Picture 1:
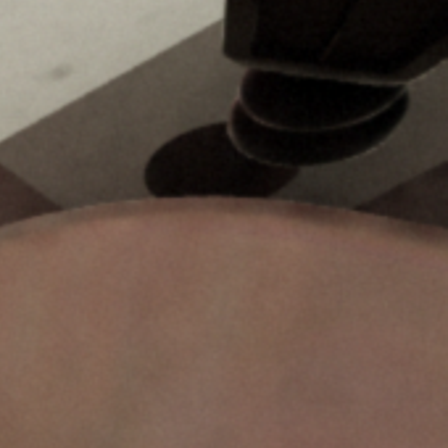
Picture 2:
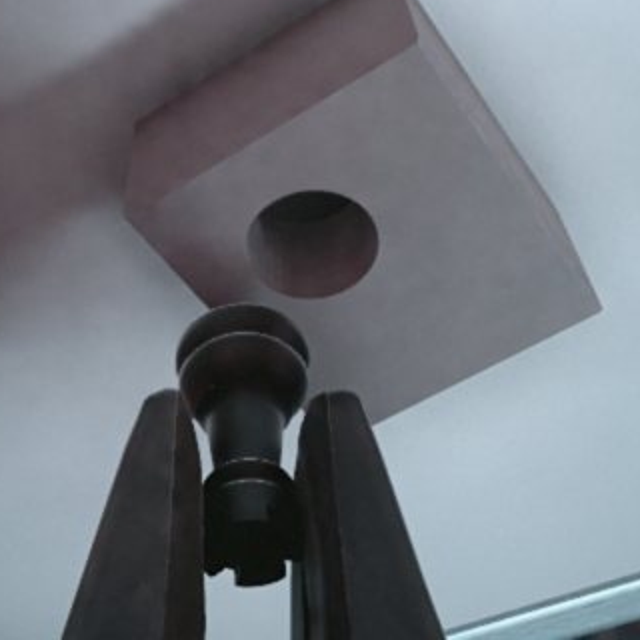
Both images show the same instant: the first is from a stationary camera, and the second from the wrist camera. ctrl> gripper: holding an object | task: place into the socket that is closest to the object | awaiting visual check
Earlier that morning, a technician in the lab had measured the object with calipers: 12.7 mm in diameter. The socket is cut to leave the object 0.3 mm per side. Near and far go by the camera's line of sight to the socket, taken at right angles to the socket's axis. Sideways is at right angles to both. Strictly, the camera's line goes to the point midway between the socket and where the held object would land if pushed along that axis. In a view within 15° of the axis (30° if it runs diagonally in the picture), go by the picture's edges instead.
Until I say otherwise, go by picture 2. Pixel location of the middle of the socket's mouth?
(312, 246)
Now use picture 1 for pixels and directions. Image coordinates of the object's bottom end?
(313, 123)
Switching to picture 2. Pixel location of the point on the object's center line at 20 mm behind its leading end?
(249, 525)
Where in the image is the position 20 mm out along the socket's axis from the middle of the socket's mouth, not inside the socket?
(328, 386)
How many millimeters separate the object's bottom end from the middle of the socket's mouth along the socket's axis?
8.6 mm
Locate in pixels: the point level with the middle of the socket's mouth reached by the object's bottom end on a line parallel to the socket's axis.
(240, 294)
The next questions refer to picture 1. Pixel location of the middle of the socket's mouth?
(222, 164)
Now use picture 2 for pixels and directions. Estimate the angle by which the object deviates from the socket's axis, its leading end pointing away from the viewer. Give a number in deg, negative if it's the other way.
-3
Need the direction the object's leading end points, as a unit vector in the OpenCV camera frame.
[-0.04, -0.56, 0.83]
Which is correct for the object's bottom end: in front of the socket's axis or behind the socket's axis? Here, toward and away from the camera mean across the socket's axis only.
Behind
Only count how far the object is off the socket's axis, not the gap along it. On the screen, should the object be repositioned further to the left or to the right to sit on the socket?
It should be repositioned further to the right.
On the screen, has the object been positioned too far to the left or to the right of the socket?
It has been positioned too far to the left.
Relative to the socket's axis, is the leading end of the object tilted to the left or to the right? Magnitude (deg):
Left, 1 degree
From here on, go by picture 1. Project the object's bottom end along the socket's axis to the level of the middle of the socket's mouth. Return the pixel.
(300, 201)
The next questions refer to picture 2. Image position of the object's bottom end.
(242, 350)
